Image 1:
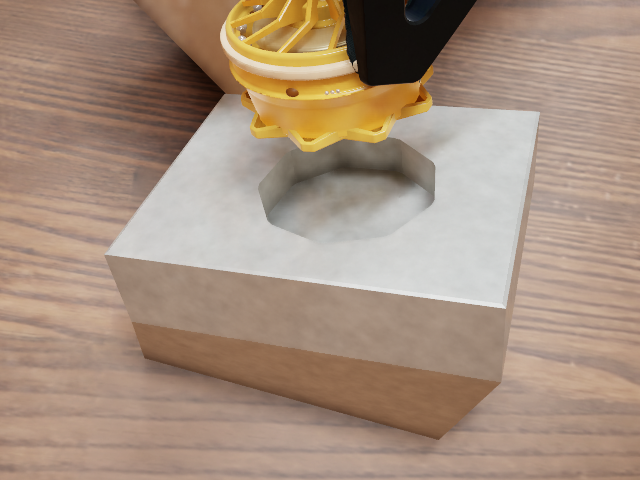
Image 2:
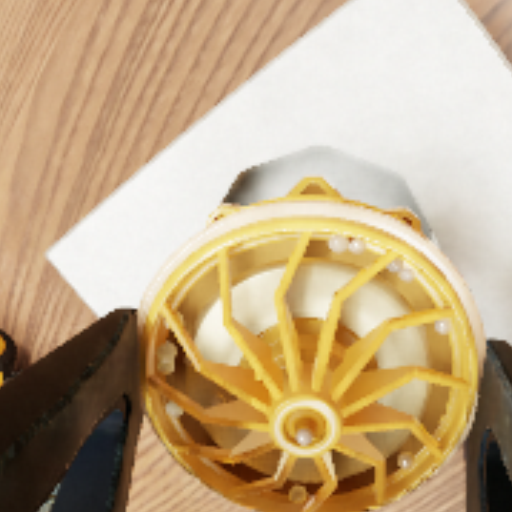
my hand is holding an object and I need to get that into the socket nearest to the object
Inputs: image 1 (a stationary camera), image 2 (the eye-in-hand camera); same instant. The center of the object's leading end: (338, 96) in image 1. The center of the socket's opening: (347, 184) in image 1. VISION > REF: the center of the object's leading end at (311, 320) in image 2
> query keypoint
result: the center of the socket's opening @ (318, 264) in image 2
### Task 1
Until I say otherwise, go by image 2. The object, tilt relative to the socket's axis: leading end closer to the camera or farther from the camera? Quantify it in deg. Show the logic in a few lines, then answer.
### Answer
If it were straight, the object would be seen about 24° from end-on
It's seen about 22° from end-on
Its rear end leans 24 - 22 = 2° closer to the camera, so its leading end points farther from the camera
=> 2° farther
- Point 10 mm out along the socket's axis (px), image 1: (343, 154)
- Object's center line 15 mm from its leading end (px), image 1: (329, 44)
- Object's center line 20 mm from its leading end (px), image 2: (306, 370)
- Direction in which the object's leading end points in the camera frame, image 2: [0.00, -0.17, 0.99]
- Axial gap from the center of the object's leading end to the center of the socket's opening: 28.6 mm
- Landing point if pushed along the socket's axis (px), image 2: (316, 265)
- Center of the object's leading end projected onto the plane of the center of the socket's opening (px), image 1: (348, 184)
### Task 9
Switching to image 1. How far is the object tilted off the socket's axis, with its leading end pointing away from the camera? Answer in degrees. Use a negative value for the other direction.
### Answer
2
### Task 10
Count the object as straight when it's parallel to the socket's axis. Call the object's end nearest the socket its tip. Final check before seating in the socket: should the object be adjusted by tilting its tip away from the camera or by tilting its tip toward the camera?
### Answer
It should be adjusted by tilting its tip 2° toward the camera.
